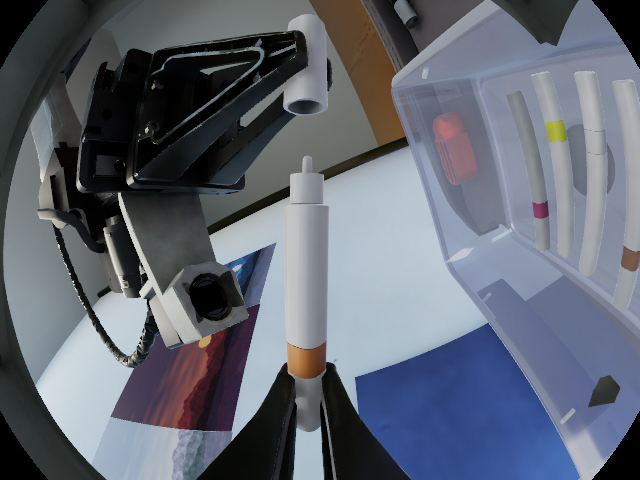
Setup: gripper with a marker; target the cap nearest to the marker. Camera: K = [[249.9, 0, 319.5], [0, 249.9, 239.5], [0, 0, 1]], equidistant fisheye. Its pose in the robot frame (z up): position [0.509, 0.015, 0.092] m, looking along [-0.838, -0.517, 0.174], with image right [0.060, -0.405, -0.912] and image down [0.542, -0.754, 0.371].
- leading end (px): [307, 155]
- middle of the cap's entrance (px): [305, 107]
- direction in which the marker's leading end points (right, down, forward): [0.01, -0.99, -0.10]
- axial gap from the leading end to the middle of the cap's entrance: 15.5 mm
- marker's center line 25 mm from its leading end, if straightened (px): [308, 236]

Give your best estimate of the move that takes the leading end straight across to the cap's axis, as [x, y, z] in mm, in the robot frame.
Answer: [2.2, 1.3, 0.1]

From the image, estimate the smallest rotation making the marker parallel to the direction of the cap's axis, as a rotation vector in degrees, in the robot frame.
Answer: [1, 1, 0]

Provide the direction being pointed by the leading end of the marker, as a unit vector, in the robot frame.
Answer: [-0.45, 0.80, -0.40]

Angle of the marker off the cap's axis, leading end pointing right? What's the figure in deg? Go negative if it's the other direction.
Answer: 1

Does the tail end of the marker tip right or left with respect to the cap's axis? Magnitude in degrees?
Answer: 1° left

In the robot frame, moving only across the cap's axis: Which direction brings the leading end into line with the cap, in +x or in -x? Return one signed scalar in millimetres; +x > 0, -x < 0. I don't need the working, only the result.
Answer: 2.2

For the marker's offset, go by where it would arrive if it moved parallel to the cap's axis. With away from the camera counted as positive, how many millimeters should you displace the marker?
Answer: -2.5 mm

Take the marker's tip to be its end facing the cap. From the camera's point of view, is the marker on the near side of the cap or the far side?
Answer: The far side.

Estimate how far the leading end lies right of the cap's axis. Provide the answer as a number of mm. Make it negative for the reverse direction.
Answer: 0.6
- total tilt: 1°
